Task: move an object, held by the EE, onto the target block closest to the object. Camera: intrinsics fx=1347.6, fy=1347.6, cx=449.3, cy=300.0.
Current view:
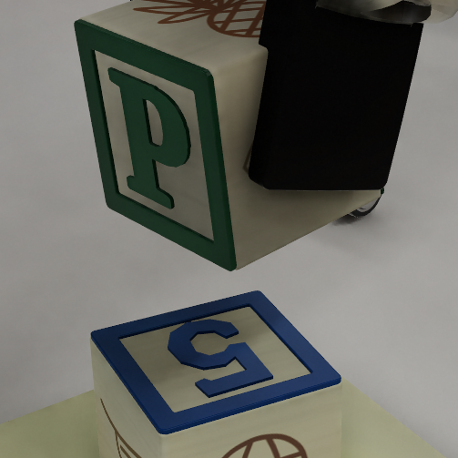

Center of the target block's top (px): (213, 354)
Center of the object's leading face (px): (246, 202)
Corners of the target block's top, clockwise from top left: (86, 331), (259, 288), (344, 377), (159, 432)
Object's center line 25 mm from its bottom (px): (227, 44)
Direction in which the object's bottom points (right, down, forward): [0.02, 0.84, 0.54]
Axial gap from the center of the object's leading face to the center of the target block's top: 2.31 cm
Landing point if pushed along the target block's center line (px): (247, 332)
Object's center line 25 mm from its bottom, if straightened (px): (243, 42)

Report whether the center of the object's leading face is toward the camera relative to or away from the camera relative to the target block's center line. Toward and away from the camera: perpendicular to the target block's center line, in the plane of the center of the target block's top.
Away

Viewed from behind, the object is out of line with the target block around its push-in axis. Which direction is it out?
Counterclockwise

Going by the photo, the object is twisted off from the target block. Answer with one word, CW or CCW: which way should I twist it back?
CW
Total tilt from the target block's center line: 5°
